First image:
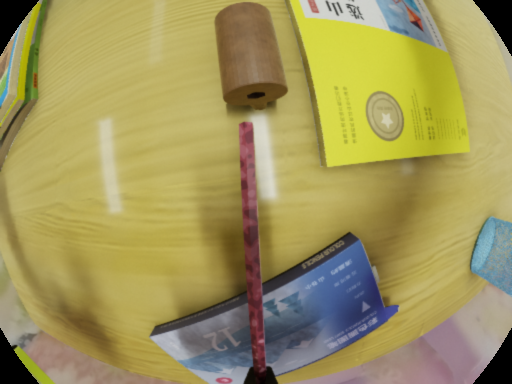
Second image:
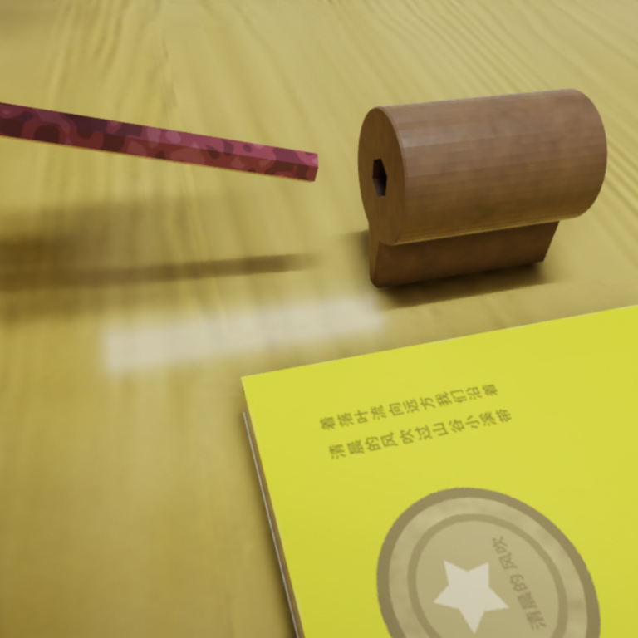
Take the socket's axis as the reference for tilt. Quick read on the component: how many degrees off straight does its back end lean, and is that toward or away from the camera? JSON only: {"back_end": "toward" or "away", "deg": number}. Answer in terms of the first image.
{"back_end": "toward", "deg": 14}
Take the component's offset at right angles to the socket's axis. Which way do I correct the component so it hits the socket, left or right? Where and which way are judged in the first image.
right
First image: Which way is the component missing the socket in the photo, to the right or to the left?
It's missing it to the left.
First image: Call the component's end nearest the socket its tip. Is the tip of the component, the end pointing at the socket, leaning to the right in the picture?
Yes
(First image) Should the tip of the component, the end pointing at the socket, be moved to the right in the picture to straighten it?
No
